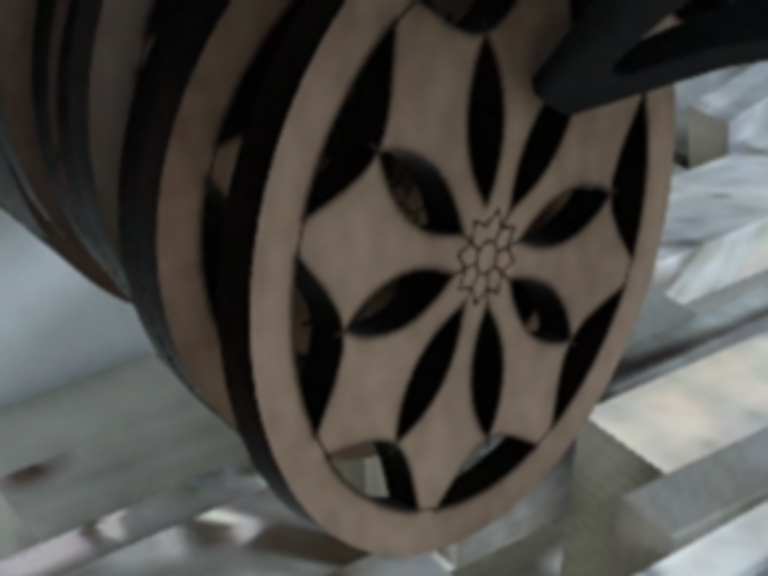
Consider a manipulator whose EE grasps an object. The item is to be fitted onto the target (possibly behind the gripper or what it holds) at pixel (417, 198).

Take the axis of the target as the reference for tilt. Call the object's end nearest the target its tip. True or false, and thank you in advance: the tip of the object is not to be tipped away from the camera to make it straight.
False
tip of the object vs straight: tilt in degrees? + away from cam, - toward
-5.7°
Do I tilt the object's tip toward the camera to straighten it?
No.
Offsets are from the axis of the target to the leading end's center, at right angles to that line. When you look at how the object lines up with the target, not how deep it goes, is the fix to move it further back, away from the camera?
Yes
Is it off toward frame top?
No
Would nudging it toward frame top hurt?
No
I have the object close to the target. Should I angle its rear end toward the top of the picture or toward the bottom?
Bottom
